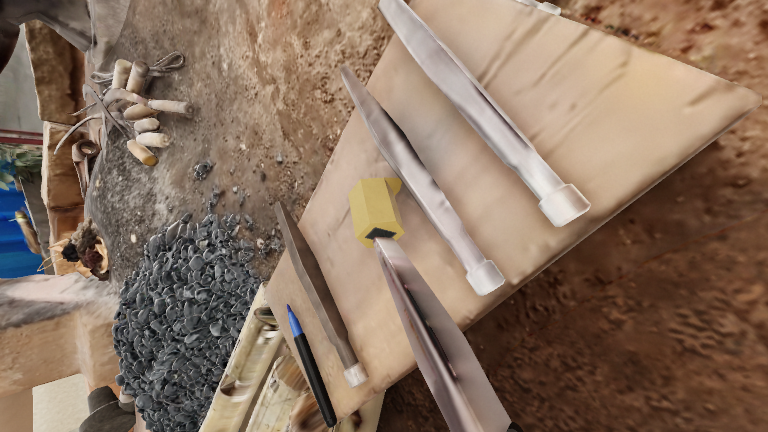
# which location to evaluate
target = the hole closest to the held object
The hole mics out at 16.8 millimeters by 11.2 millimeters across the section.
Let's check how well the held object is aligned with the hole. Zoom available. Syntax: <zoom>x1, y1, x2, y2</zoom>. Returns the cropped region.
<zoom>320, 180, 460, 320</zoom>
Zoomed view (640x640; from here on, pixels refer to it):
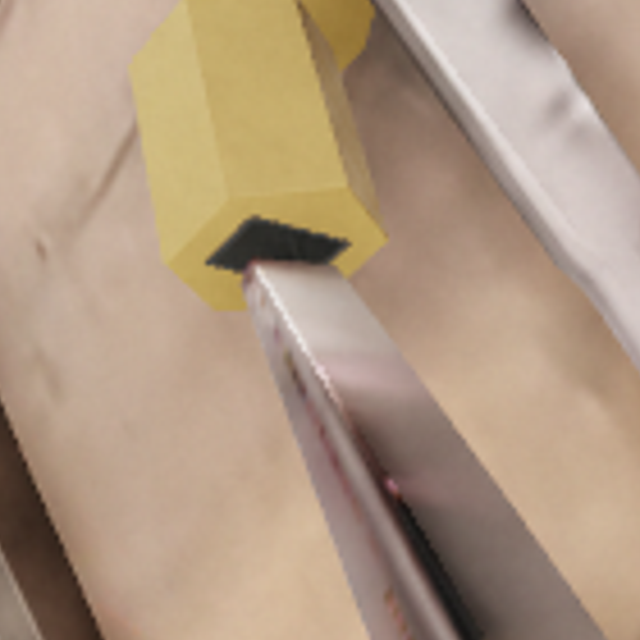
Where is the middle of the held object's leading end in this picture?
[287, 272]
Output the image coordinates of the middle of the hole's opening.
[278, 253]
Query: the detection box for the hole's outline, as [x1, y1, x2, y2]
[212, 220, 343, 283]
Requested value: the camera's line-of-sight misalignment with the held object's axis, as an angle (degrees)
43°
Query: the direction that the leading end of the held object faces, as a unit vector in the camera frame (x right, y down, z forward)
[-0.32, -0.55, 0.77]
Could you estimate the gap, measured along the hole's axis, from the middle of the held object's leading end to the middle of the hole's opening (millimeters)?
4.9 mm
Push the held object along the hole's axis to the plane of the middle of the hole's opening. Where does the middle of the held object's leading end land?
[281, 245]
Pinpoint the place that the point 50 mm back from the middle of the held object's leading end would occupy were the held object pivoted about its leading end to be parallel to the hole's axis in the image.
[365, 598]
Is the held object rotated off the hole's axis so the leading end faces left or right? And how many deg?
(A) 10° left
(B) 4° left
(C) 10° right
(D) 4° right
A
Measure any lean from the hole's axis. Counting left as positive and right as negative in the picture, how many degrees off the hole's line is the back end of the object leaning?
-10°
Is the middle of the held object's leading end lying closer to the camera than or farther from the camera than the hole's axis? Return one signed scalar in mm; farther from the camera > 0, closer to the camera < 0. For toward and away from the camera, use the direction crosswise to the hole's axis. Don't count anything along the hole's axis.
-1.8
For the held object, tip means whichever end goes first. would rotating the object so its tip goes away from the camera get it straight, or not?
no
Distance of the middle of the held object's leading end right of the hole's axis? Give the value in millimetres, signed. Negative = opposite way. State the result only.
0.6
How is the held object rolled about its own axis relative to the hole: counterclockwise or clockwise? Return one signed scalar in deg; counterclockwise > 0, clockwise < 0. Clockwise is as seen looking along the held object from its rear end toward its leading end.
11
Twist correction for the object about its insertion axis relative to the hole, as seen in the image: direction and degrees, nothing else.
clockwise 11°
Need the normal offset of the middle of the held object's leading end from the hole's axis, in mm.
1.9 mm
